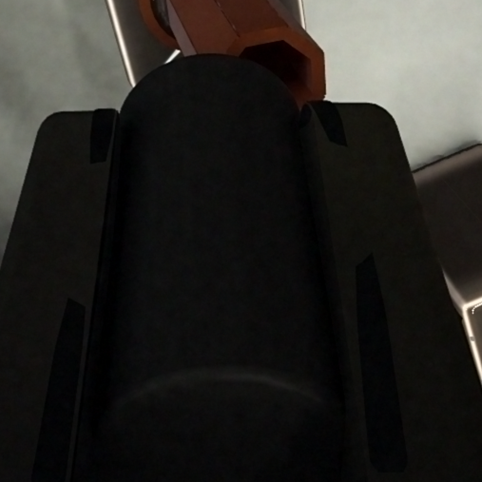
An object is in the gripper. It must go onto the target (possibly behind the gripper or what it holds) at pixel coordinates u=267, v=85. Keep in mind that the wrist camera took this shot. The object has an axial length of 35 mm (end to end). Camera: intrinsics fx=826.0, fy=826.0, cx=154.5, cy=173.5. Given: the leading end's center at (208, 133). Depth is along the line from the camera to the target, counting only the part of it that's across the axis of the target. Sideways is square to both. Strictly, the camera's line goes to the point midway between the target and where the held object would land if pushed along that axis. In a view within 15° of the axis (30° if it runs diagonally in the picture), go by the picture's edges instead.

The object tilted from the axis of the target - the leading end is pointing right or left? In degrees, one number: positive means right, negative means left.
12

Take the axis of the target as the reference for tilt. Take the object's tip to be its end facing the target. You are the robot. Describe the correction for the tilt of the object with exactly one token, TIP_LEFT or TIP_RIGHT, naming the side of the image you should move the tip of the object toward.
TIP_LEFT

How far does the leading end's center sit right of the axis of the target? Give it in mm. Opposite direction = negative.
-7.1

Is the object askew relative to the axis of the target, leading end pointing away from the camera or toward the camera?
toward

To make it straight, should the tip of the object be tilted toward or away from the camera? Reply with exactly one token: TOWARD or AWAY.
AWAY
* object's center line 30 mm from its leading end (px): (222, 401)
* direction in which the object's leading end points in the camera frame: [0.02, -0.59, 0.80]
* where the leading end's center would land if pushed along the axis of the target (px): (192, 96)
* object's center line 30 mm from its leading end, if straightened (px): (306, 356)
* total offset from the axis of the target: 7.8 mm
